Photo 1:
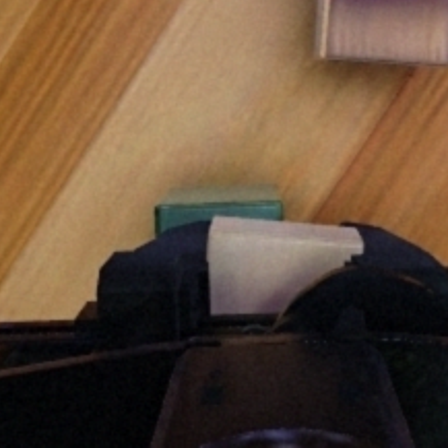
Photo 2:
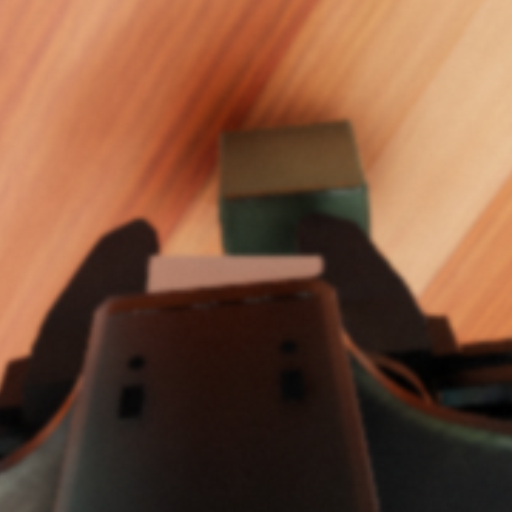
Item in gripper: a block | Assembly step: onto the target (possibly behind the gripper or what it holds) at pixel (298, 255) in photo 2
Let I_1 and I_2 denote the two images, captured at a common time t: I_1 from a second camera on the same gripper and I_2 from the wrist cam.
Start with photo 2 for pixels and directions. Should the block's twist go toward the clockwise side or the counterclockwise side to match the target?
counterclockwise

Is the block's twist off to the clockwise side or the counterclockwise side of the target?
clockwise

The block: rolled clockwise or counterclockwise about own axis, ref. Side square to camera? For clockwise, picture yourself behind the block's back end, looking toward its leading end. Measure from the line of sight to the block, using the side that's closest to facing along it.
Clockwise
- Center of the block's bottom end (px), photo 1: [278, 289]
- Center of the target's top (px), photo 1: [220, 265]
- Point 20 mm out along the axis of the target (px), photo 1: [215, 288]
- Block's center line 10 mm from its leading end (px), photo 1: [278, 303]
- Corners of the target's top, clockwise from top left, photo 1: [152, 205], [283, 200], [287, 323], [158, 329]
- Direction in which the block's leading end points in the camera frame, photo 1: [-0.05, -0.08, 1.00]
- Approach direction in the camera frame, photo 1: [-0.06, -0.09, 0.99]
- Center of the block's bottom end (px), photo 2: [233, 321]
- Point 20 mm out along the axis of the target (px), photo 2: [306, 320]
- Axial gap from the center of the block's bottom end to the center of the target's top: 20 mm
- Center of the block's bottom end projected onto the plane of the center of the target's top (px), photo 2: [232, 258]
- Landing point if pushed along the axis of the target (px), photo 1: [276, 266]
